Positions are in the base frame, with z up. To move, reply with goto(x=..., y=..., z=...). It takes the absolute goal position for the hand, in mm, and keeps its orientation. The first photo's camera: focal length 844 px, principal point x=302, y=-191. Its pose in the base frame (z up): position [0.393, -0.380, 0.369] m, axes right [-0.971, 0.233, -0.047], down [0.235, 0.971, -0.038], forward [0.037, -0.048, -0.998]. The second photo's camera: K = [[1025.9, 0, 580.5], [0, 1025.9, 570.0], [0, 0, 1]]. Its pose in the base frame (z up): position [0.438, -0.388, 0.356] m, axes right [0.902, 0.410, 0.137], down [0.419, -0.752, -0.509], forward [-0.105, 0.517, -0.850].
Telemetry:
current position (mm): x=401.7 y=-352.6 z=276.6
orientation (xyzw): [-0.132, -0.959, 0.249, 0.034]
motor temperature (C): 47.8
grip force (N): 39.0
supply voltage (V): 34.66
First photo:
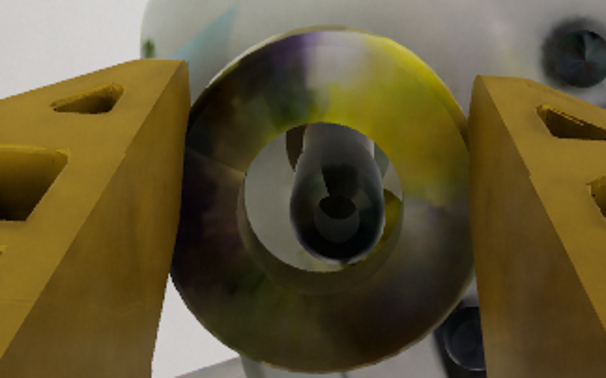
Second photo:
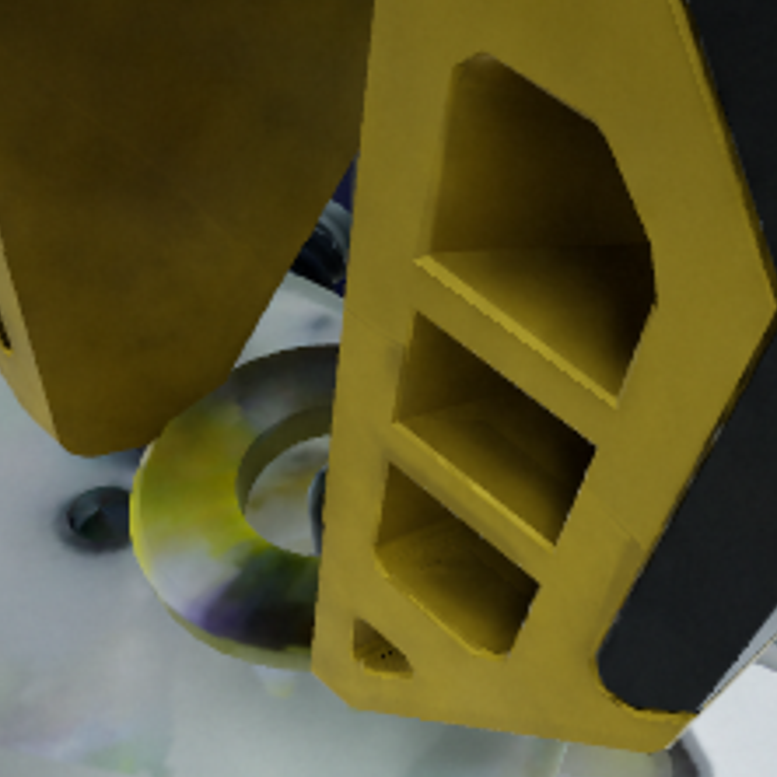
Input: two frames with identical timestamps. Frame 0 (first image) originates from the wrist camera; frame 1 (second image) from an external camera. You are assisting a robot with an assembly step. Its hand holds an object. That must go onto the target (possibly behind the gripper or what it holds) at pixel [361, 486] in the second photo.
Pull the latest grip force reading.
39.0 N

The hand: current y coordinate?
-352.6

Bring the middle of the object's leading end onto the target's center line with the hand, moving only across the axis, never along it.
goto(x=400.7, y=-347.8, z=276.6)
